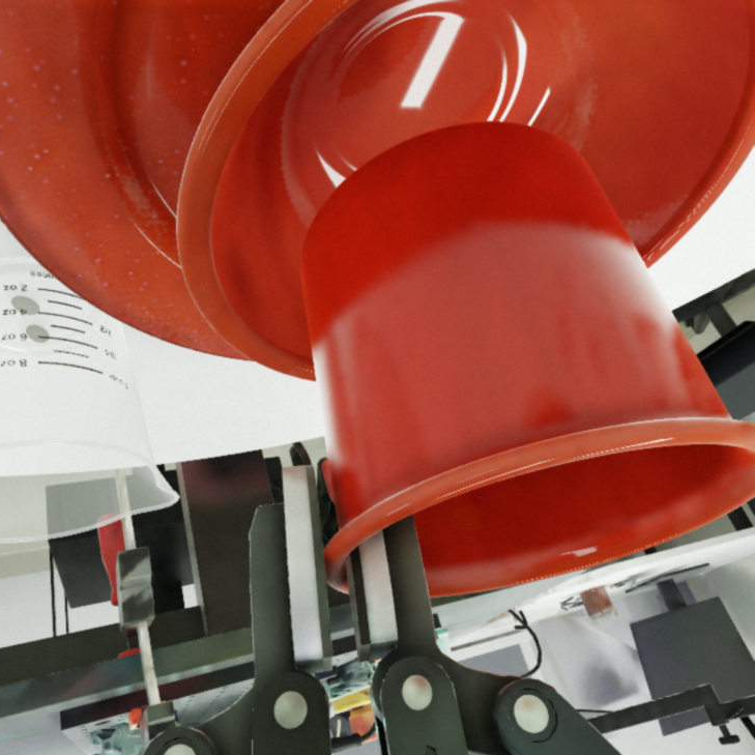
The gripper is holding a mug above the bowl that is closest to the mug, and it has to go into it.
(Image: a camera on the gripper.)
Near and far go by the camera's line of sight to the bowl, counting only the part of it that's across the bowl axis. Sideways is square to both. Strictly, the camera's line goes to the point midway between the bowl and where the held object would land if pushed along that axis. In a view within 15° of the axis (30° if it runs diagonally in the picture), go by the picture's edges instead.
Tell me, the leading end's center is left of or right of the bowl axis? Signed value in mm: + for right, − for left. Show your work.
Leading end at (445, 248), bowl at (477, 227)
Gap along the axis ≈ 7.1 mm
Pushed straight in, it lands at (436, 229)
Its miss has a component of 38.1 px left
Scale that way ≈ 3.71 px/mm
Offset = 38.1 / 3.71 = 10.3 mm
Answer: -10.3

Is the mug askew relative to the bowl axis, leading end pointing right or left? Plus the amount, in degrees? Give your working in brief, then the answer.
Leading end at (445, 248)
50 mm back along its center line: (498, 407)
If it were straight, that would be at (518, 405)
The difference has a component of 18.2 px left
At about 4.41 px/mm, that's 18.2 / 4.41 = 4.1 mm
Its tail end leans asin(4.1 / 50) = 5° that way, so its leading end points right
Answer: right, 5°

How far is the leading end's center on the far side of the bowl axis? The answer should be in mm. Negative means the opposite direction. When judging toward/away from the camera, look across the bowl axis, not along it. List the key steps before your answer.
Leading end at (445, 248), bowl at (477, 227)
Gap along the axis ≈ 7.1 mm
Pushed straight in, it lands at (436, 229)
Its miss has a component of 17.3 px towards the camera
Scale that way ≈ 2.25 px/mm
Offset = 17.3 / 2.25 = 7.7 mm
Answer: -7.7

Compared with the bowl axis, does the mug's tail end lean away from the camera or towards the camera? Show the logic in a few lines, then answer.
If it were straight, the mug would be seen about 53° from end-on
It's seen about 49° from end-on
Its tail end leans 53 - 49 = 4° towards the camera, so its leading end points away from the camera
Answer: towards
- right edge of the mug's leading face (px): (591, 181)
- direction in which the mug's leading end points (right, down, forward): [-0.17, -0.85, 0.49]
